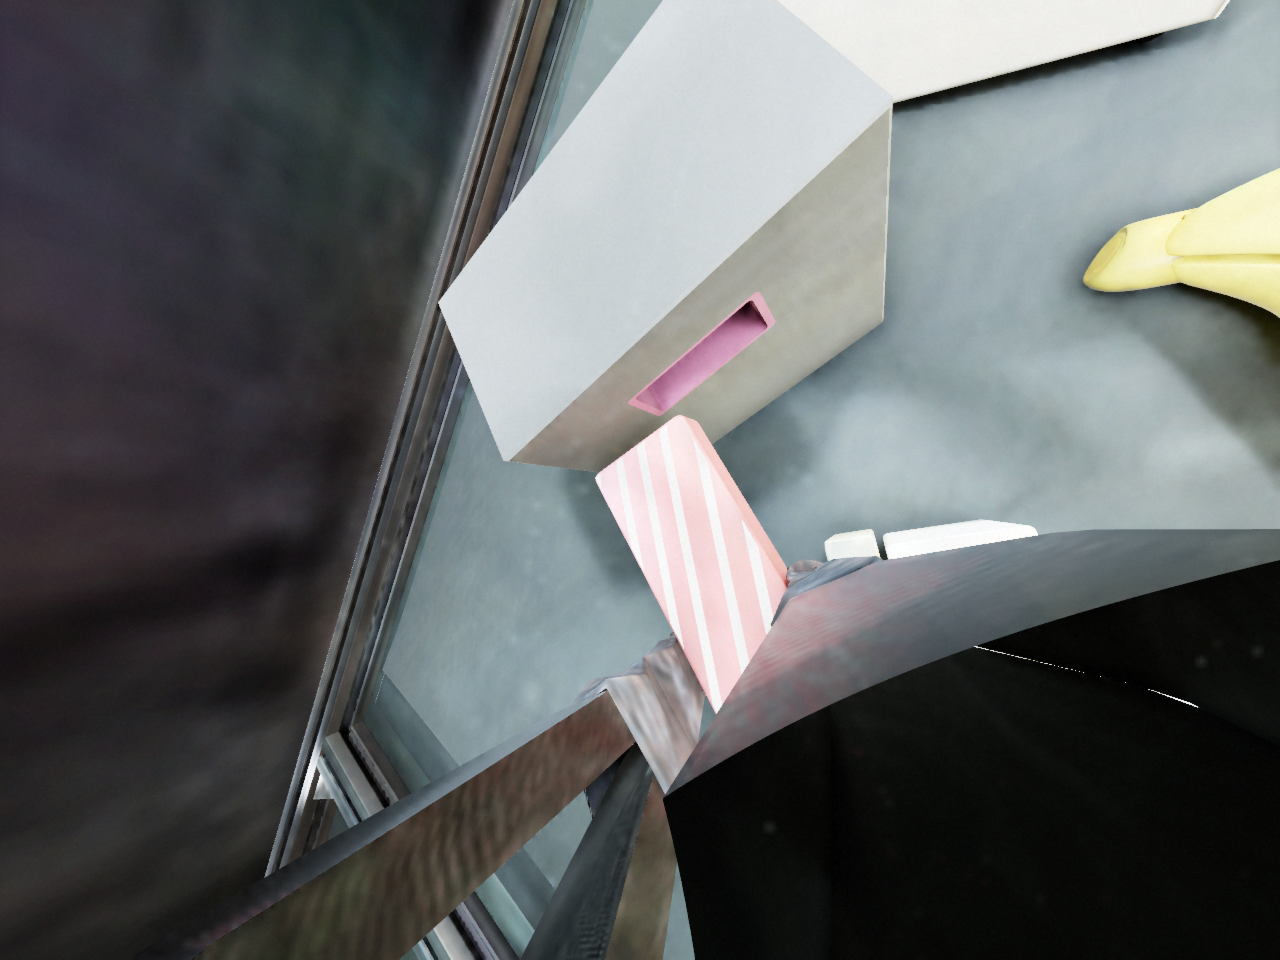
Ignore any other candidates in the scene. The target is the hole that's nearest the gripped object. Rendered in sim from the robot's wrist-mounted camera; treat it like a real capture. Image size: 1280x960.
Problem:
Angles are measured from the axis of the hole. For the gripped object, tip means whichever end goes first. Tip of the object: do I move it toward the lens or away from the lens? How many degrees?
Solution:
Away from the lens, 5°
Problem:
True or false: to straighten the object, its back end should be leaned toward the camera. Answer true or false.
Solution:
true
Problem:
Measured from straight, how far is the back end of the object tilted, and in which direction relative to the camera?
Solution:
5°, away from the camera
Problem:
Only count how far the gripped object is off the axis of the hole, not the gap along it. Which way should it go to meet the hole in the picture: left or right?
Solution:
Right
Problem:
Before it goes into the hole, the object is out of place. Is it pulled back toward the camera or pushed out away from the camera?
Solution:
Pushed out
